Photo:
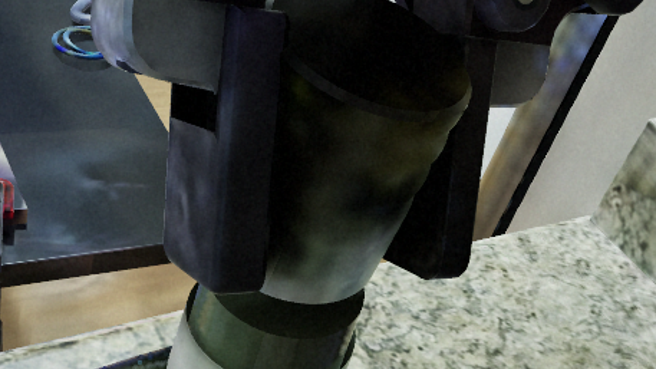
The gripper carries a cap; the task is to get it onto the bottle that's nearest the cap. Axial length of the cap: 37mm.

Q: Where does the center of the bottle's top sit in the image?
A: (287, 278)

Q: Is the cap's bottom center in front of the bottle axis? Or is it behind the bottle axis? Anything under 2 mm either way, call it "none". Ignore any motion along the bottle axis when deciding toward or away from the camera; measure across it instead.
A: none

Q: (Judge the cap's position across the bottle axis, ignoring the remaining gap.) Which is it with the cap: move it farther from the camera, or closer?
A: Move it closer to the camera, 1.3 mm.

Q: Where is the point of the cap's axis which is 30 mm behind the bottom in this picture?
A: (354, 85)

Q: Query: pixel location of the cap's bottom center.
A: (289, 231)

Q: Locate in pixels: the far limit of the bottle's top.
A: (302, 229)

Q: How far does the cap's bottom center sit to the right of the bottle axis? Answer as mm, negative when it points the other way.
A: -2.0

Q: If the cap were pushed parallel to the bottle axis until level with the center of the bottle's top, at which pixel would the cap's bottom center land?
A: (277, 269)

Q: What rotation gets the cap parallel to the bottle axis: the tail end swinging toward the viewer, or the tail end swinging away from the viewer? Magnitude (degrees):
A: away, 2 deg

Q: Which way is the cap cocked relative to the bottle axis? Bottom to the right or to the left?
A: left

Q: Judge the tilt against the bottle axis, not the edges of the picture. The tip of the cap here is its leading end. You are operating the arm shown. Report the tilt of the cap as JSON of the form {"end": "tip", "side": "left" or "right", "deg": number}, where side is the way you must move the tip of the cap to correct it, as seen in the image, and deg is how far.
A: {"end": "tip", "side": "right", "deg": 5}

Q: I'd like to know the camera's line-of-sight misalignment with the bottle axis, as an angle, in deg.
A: 48 deg

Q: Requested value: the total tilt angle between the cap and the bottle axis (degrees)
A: 5 deg
